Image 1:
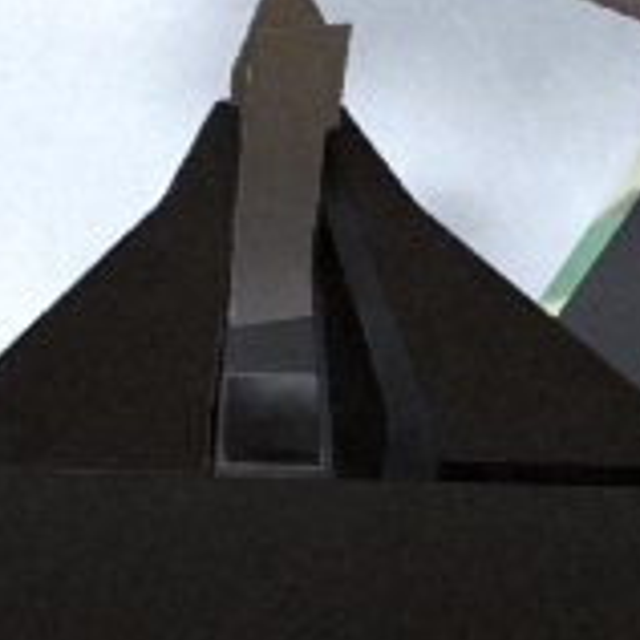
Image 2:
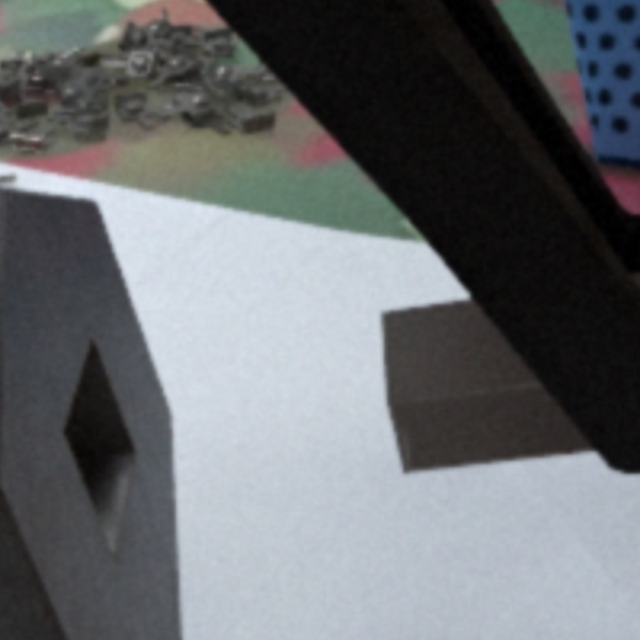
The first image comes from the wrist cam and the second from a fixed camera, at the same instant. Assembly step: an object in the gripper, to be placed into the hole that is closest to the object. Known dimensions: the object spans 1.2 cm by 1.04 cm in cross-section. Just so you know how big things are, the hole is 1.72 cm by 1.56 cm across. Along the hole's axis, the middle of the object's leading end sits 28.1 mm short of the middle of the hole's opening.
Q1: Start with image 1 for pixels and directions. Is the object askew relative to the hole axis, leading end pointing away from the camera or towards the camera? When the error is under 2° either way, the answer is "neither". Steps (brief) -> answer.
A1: Leading end at (265,293)
50 mm back along its center line: (292,16)
If it were straight, that would be at (293,23)
The difference has a component of 7.0 px away from the camera
At about 5.2 px/mm, that's 7.0 / 5.2 = 1.3 mm
Its tail end leans asin(1.3 / 50) = 1° that way, so its leading end points towards the camera
Answer: neither

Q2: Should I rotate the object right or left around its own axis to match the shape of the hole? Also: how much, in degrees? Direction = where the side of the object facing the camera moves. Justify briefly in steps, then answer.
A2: Across its leading end, its midline runs from (224,299) to (305,288)
Matched to the hole, that would run from (223,292) to (306,295)
So it's rolled about 12° right
Answer: Left, 12°

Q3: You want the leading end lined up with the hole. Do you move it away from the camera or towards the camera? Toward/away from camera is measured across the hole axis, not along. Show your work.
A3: Image 1: leading end at (265,293), hole at (279,419)
Image 2: leading end at (391,392), hole at (102,443)
Let g be the gap along the axis, d the offset away from image 1's camera, and s the offset to the right in image 1
s ≈ -4.3 mm
In image 1 it looks 16.9 mm out along the axis: 0.56 g + 0.83 d + 0.02 s = 16.9
In image 2 it looks 28.1 mm out along the axis: 0.95 g + 0.14 d - 0.26 s = 28.1
Solving: g = 28.2 mm, d = 1.4 mm
Answer: Towards

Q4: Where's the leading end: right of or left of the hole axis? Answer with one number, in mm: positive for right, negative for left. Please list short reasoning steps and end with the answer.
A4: Leading end at (265,293), hole at (279,419)
Gap along the axis ≈ 28.1 mm
Pushed straight in, it lands at (253,407)
Its miss has a component of 27.0 px left
Scale that way ≈ 6.34 px/mm
Offset = 27.0 / 6.34 = 4.3 mm
Answer: -4.3
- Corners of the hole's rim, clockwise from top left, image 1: (225,375), (331,378), (336,465), (223,463)
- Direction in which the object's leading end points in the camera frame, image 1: [-0.07, 0.79, 0.60]
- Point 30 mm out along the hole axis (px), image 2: (409,395)
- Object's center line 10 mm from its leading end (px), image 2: (504,376)
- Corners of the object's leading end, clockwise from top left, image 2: (379,311), (397,383), (403,473), (384,401)
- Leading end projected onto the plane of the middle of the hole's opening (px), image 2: (114,435)
